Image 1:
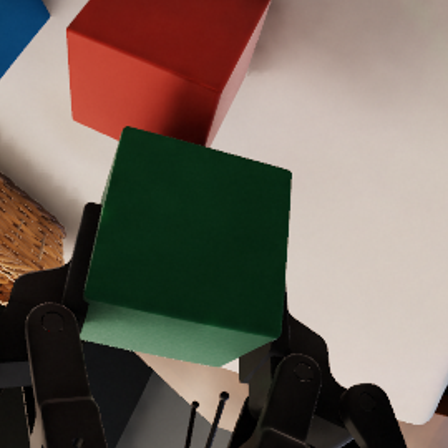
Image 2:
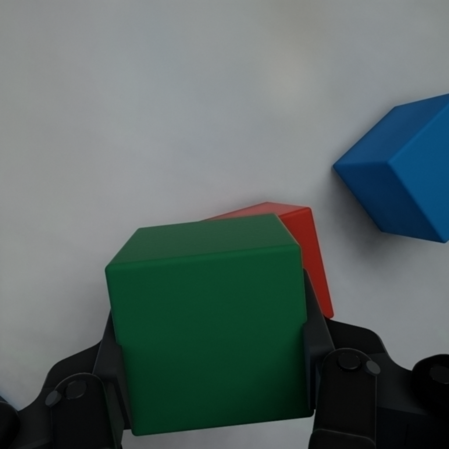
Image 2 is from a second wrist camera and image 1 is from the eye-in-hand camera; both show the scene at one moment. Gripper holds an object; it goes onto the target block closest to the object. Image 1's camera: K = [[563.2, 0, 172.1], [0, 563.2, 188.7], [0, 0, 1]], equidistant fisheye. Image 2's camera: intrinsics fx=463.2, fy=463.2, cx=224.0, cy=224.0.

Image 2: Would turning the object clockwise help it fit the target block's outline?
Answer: No.
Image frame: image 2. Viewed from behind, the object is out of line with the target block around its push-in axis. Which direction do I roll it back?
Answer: Counterclockwise
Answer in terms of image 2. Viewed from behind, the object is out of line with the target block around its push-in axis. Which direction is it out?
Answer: Clockwise
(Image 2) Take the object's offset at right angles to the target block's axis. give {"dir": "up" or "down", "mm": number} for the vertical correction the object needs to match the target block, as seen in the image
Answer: {"dir": "down", "mm": 2.8}
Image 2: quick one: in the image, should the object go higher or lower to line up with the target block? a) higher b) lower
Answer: b
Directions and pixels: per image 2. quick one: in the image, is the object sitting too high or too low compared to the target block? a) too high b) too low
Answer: a
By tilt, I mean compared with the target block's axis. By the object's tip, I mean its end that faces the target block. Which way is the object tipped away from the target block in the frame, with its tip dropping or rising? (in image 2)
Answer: rising
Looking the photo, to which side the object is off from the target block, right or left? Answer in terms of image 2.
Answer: Left
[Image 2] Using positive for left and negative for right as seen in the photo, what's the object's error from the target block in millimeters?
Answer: +26.9 mm
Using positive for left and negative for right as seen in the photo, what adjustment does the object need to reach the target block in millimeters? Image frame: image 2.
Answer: -26.9 mm
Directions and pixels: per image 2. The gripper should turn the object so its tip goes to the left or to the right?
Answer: So the tip goes to the left.
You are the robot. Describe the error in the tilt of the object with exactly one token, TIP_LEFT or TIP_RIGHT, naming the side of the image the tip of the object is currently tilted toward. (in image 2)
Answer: TIP_RIGHT
